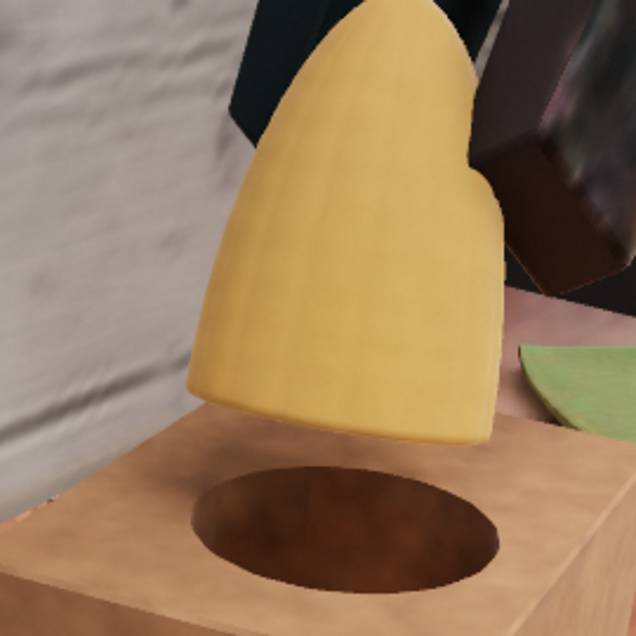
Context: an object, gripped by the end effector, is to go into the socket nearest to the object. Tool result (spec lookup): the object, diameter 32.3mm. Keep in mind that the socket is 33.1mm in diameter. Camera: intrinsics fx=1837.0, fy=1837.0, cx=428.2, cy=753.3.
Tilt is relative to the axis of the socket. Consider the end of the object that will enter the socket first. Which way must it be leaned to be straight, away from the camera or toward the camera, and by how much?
Away from the camera, 15°
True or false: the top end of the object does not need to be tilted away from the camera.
True
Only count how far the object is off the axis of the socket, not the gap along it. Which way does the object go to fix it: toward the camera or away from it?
Toward the camera, 3.2 mm.
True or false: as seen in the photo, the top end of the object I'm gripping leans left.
False
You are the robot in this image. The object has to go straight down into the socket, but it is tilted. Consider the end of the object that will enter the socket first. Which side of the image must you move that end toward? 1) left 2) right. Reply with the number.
2
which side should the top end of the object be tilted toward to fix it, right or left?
left
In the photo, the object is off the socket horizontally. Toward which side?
The left side
